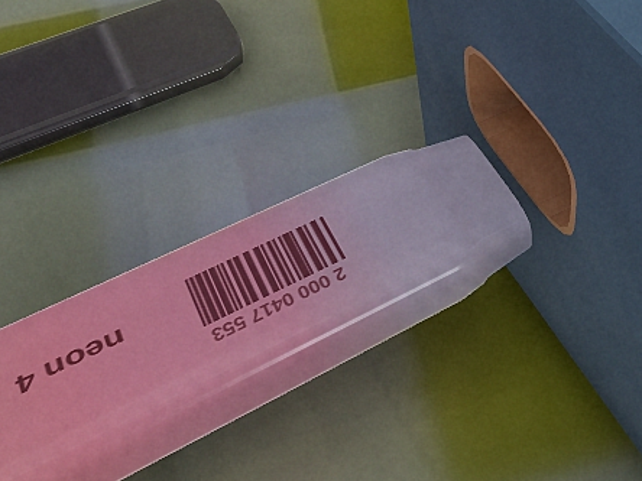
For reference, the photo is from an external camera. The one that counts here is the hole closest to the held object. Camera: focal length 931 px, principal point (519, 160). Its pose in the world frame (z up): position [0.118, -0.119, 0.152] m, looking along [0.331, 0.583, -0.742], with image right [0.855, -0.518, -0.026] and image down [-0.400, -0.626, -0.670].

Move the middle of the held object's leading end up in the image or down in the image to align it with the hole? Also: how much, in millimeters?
Up, 5.9 mm
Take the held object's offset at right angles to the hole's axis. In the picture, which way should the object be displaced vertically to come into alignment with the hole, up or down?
Up
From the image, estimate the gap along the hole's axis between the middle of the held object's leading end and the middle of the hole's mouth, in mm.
6.9 mm
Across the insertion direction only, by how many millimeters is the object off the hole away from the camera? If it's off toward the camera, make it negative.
-1.2 mm
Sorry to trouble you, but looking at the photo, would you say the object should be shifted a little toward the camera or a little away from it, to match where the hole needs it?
away
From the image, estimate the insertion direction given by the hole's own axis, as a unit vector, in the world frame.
[1.00, 0.00, 0.00]
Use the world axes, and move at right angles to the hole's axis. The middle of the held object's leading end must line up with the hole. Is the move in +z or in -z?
+z
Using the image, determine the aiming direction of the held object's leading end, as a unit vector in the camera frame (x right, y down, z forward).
[0.86, -0.41, 0.30]
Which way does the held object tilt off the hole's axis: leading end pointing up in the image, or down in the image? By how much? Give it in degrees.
Up, 1 degree
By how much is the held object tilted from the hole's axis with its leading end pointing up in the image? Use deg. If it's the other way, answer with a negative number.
1
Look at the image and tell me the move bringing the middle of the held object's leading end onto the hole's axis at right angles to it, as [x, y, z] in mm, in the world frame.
[0.0, 5.3, 2.7]
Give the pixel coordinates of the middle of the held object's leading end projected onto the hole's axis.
(479, 156)
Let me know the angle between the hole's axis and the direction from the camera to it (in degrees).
70 degrees
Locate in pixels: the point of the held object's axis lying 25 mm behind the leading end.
(349, 261)
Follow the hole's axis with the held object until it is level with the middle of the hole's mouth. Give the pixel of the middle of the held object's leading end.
(534, 171)
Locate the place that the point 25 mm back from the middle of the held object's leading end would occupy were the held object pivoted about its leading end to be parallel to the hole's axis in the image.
(349, 259)
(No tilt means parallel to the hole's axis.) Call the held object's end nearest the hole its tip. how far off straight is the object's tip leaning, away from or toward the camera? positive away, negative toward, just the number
-2°
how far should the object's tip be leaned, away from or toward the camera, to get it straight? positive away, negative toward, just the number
+2°
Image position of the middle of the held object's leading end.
(497, 189)
